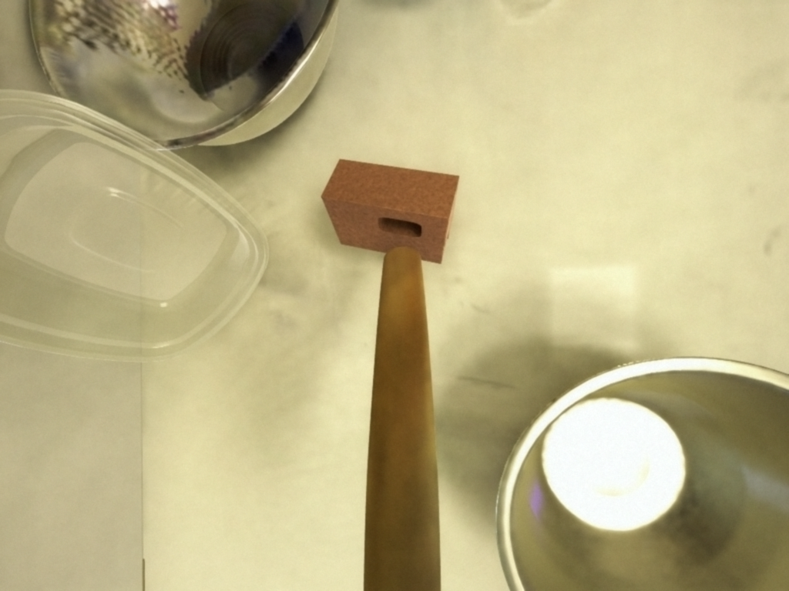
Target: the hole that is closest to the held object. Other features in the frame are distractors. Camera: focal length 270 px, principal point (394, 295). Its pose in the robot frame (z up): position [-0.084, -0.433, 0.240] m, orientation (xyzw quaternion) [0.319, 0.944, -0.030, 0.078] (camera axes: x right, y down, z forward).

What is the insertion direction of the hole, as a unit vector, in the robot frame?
[-0.69, -0.58, -0.42]
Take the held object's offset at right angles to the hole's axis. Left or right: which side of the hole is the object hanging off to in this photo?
right
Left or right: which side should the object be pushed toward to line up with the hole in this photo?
left
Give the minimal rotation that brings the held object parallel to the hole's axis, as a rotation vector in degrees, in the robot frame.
[-3, 13, -13]
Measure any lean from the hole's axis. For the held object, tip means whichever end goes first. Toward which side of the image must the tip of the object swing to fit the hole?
Right
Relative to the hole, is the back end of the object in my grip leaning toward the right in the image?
Yes
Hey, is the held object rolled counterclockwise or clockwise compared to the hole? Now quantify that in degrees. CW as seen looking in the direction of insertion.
2 deg counterclockwise
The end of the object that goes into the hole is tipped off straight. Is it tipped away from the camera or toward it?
away
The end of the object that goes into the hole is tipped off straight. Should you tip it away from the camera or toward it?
toward
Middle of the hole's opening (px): (399, 227)
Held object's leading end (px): (402, 252)
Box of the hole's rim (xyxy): [377, 217, 421, 237]
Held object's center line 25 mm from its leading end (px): (402, 286)
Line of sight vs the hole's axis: 53 deg
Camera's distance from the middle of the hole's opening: 16.7 cm
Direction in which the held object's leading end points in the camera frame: [0.02, -0.81, 0.59]
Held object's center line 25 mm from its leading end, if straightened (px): (390, 290)
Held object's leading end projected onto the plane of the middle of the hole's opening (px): (409, 230)
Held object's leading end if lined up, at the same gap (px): (392, 249)
